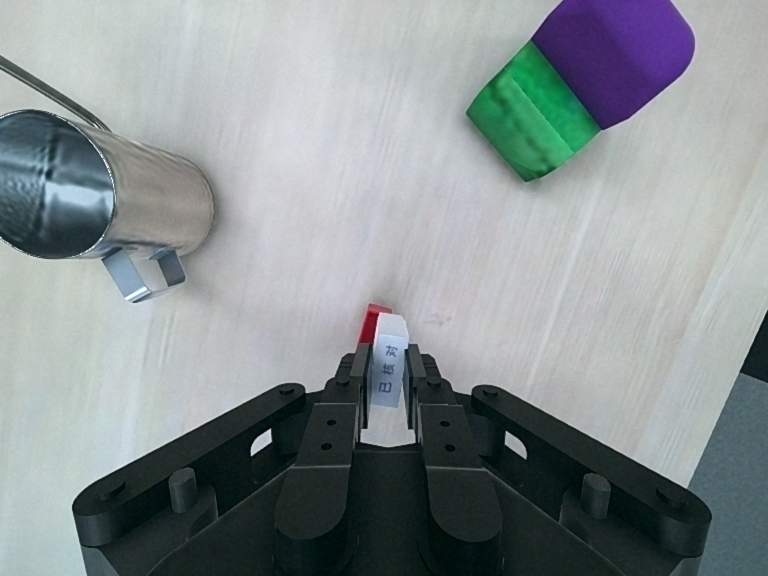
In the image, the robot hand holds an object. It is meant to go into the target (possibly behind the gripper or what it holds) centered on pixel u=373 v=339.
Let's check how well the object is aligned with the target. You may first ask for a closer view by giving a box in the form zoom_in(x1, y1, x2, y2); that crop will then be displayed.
zoom_in(330, 300, 460, 430)
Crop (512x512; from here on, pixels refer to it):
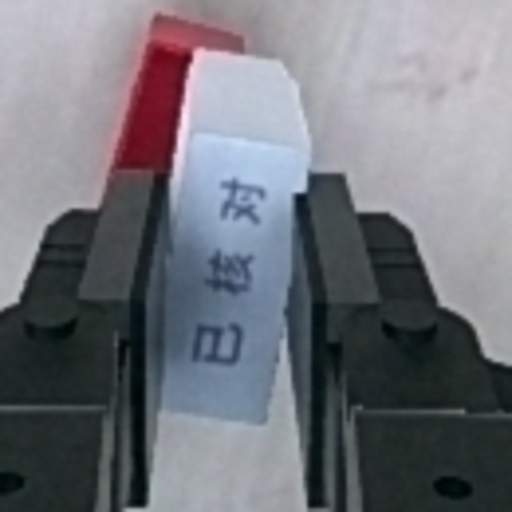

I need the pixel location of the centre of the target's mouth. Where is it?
(169, 156)

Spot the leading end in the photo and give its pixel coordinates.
(223, 157)

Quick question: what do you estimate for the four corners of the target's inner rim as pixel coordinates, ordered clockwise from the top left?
(152, 44), (244, 70), (185, 264), (96, 240)

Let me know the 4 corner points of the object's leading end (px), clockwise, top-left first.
(195, 47), (285, 62), (251, 265), (162, 251)

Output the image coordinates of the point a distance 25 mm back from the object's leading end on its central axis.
(224, 197)

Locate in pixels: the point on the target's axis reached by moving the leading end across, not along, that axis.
(169, 161)

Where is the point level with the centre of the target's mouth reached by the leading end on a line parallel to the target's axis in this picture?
(223, 152)

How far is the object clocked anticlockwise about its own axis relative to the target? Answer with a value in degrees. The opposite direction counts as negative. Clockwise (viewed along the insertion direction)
7

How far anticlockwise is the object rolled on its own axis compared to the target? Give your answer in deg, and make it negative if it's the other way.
7

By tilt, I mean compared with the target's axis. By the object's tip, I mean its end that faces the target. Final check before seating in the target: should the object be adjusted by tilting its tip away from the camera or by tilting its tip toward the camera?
It should be adjusted by tilting its tip 5° toward the camera.

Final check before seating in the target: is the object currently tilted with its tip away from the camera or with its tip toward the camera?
It is tilted with its tip 5° away from the camera.

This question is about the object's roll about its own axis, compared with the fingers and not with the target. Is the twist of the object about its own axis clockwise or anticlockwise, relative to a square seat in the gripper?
clockwise

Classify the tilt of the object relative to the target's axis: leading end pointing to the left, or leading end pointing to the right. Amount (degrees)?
0°

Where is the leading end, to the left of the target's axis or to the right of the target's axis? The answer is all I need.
right

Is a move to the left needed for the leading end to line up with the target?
yes
